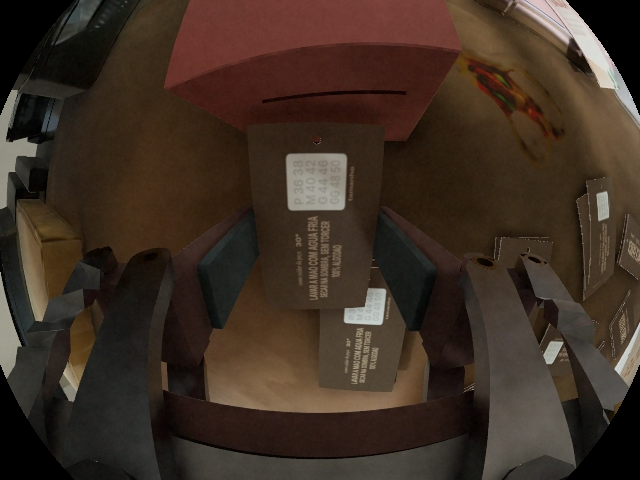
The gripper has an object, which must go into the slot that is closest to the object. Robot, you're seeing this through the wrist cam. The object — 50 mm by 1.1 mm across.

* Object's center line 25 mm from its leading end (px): (316, 188)
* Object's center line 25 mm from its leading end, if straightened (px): (317, 190)
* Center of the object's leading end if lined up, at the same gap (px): (331, 116)
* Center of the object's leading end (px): (316, 122)
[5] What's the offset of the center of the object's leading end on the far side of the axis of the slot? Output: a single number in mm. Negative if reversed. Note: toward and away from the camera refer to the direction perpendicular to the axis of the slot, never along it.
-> 5.5
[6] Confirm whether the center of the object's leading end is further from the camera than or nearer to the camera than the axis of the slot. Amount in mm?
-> 5.5 mm further
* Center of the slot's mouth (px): (331, 93)
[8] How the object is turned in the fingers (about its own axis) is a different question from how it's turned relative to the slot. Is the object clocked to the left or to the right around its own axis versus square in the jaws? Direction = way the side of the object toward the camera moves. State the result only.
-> Right
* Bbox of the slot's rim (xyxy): [259, 91, 407, 103]
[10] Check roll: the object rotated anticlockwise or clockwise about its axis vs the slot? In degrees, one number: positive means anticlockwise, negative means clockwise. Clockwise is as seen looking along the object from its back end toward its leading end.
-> -12
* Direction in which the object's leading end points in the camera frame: [0.01, -0.88, -0.47]
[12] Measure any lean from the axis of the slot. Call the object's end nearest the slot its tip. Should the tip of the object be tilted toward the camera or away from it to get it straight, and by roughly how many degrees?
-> Away from the camera, 21°
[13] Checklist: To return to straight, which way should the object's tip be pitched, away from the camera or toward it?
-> The tip should be pitched 21° away from the camera.
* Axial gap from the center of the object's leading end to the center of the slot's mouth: 9.0 mm
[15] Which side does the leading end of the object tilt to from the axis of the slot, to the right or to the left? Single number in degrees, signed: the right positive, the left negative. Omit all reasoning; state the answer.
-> 1
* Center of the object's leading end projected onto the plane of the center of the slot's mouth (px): (316, 100)
